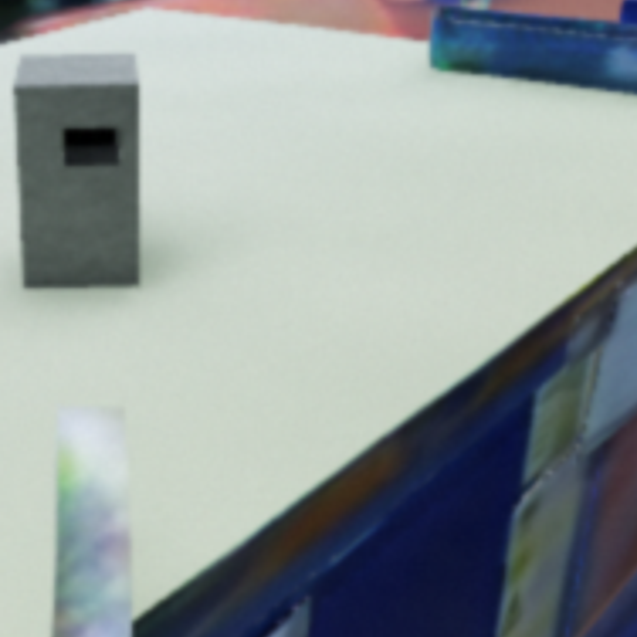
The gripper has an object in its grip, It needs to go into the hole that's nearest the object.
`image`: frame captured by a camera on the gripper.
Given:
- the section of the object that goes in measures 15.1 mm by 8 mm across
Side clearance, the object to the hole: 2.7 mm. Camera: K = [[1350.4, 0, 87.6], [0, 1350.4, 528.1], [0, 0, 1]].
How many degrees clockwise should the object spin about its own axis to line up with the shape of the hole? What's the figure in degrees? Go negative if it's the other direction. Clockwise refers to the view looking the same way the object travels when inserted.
-6

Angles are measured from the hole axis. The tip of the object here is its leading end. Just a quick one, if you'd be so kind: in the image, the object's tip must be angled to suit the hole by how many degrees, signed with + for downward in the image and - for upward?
+15°

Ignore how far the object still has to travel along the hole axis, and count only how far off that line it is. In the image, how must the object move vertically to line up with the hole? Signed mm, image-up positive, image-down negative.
+5.4 mm
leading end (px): [89, 419]
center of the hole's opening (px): [90, 147]
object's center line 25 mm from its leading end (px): [91, 495]
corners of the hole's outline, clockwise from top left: [62, 128], [119, 127], [119, 165], [63, 166]
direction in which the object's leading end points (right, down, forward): [-0.01, -0.71, 0.71]
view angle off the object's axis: 40 degrees

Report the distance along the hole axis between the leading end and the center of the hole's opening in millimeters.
Unclear from nearly end-on: roughly 198 to 249 mm. A side view would settle it.
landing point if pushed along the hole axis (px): [91, 162]
